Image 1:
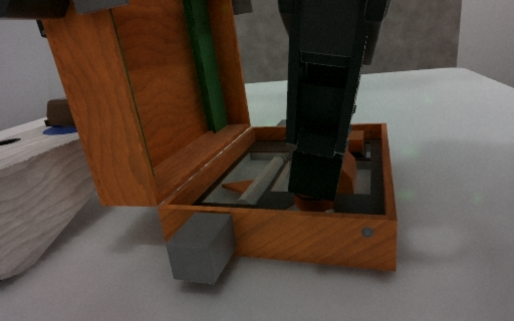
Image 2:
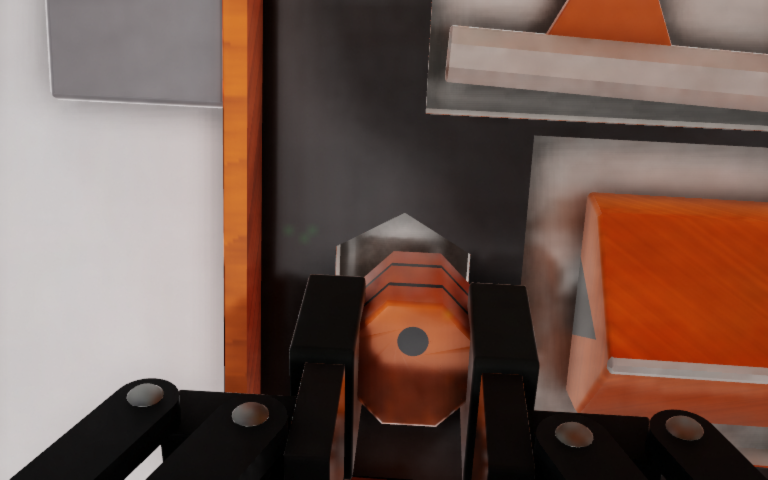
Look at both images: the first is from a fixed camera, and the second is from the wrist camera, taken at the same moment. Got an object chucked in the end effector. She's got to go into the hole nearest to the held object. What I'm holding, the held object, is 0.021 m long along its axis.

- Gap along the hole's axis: 0.0010 m
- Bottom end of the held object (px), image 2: [414, 304]
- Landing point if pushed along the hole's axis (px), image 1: [314, 207]

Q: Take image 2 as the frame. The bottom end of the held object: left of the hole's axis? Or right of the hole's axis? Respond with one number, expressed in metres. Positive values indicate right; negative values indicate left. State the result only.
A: 0.0020

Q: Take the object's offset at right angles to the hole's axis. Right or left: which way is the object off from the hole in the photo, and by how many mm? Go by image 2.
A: Right, 2.0 mm
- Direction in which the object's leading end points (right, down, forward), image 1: [0.12, 0.94, 0.33]

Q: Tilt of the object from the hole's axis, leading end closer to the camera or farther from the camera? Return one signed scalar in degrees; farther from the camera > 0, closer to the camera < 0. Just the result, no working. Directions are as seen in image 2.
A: 0
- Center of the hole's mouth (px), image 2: [401, 287]
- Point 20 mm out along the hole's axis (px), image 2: [394, 343]
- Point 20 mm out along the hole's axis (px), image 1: [306, 163]
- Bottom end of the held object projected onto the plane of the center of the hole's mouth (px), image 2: [414, 302]
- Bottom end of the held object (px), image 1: [314, 205]

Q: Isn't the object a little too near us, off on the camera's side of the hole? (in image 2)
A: No

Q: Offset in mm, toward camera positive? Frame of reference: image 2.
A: -1.9 mm
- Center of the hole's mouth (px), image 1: [309, 209]
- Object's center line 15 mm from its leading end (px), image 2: [412, 346]

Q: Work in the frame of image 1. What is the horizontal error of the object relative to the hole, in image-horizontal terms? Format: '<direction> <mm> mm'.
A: right 2.3 mm

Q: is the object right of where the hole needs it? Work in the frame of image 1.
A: yes
